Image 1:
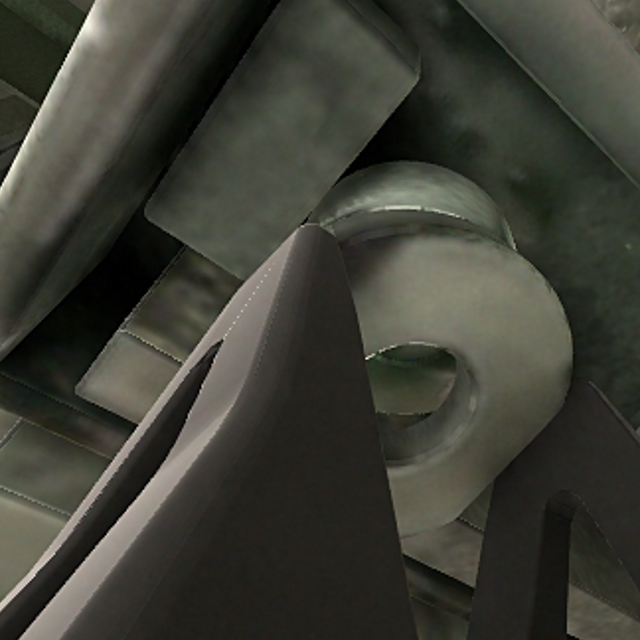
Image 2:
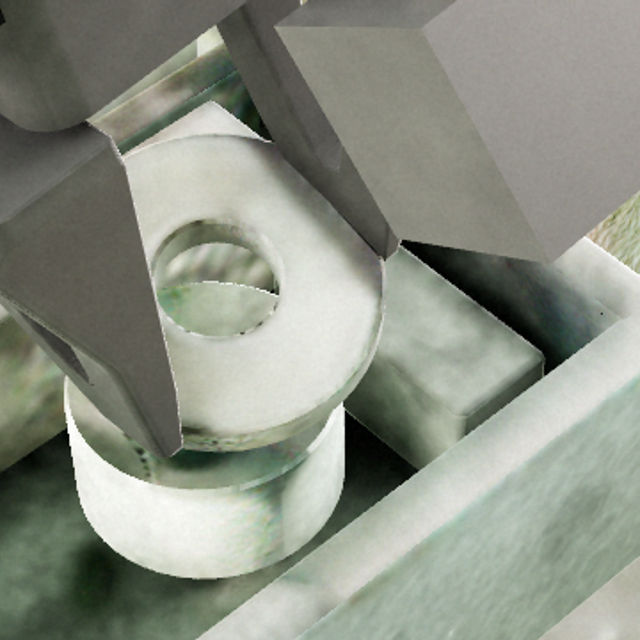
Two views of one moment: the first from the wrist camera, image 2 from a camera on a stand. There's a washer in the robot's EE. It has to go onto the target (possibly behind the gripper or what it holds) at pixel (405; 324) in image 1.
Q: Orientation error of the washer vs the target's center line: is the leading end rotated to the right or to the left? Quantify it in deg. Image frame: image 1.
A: left, 15°
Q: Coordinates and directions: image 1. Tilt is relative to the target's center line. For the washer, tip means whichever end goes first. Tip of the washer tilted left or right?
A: Left
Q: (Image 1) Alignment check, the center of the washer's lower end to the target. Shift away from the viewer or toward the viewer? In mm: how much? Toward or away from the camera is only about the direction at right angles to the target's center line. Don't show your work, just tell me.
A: away, 3 mm
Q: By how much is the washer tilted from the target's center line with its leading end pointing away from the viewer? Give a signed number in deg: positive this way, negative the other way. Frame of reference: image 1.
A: 7
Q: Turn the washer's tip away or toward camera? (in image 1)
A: toward
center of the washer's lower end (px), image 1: (393, 376)
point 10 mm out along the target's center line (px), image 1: (404, 363)
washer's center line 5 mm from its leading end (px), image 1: (402, 398)
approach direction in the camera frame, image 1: [-0.04, -0.55, 0.84]
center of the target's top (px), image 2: (202, 382)
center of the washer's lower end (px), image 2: (217, 300)
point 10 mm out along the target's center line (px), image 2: (198, 336)
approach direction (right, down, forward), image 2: [0.02, 0.66, 0.75]
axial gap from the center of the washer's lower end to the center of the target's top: 16 mm
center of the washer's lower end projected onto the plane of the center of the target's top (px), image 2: (223, 377)
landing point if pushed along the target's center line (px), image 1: (397, 309)
